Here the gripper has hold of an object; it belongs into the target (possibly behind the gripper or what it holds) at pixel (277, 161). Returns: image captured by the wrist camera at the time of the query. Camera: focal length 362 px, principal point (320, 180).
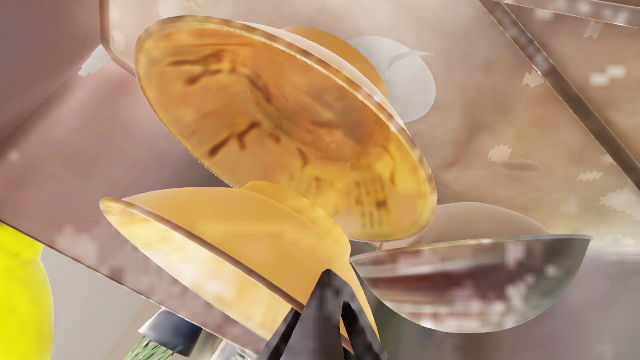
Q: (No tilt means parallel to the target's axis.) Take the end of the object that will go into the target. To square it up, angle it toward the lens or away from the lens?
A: Toward the lens
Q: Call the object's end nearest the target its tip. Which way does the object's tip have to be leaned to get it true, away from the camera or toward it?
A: Toward
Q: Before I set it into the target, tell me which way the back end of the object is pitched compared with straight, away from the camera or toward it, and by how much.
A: Toward the camera by 3°
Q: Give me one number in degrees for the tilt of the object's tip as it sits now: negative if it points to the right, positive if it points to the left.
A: -5°
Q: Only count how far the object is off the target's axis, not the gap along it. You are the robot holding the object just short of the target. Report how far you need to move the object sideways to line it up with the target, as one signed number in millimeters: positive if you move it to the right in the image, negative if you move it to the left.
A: -29.0 mm
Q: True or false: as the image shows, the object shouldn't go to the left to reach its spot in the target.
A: False
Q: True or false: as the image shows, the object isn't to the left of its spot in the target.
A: True
